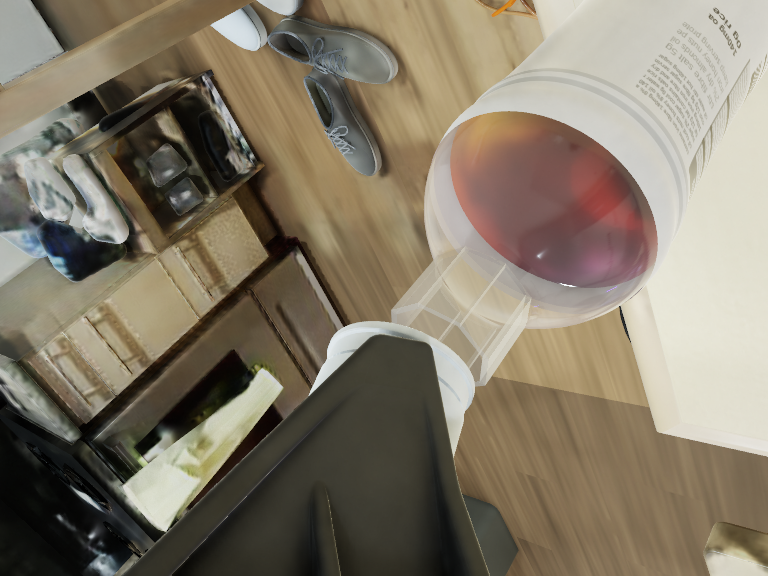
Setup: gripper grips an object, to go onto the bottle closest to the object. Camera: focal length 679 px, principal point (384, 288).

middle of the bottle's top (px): (437, 347)
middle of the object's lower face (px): (401, 369)
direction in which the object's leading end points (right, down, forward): [0.32, -0.73, 0.61]
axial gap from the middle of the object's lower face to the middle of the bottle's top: 10.3 mm
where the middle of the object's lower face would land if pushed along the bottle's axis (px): (427, 337)

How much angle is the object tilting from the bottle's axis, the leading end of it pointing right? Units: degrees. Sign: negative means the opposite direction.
-15.4

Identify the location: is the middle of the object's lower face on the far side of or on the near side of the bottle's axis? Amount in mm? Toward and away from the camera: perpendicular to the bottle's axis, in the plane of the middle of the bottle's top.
near side, 0.8 mm
